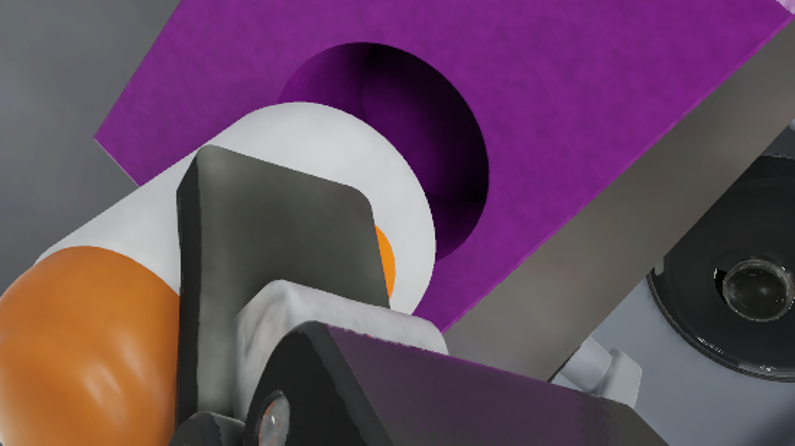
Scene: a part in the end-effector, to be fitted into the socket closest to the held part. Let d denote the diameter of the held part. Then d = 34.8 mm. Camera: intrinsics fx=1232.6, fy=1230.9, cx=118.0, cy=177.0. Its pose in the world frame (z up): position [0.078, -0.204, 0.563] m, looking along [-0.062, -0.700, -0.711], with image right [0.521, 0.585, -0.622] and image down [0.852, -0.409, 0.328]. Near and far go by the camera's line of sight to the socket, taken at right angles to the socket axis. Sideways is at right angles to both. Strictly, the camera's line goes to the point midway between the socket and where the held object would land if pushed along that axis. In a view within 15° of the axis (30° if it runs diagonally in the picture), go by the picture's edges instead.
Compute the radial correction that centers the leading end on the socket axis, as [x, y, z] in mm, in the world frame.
[-2.8, -1.0, 0.0]

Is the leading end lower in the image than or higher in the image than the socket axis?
lower

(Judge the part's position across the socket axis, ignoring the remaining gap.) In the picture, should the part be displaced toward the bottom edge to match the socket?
No

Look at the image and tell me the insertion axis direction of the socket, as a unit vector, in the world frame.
[0.00, 0.00, -1.00]

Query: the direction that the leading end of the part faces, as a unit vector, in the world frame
[-0.01, 0.00, -1.00]

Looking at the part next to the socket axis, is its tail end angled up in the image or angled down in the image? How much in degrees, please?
down, 1°
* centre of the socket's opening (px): x=374, y=158
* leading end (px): x=324, y=216
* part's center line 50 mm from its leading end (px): x=95, y=384
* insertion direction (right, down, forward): [0.62, -0.33, 0.71]
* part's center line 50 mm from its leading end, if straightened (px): x=92, y=379
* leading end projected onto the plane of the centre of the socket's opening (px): x=389, y=171
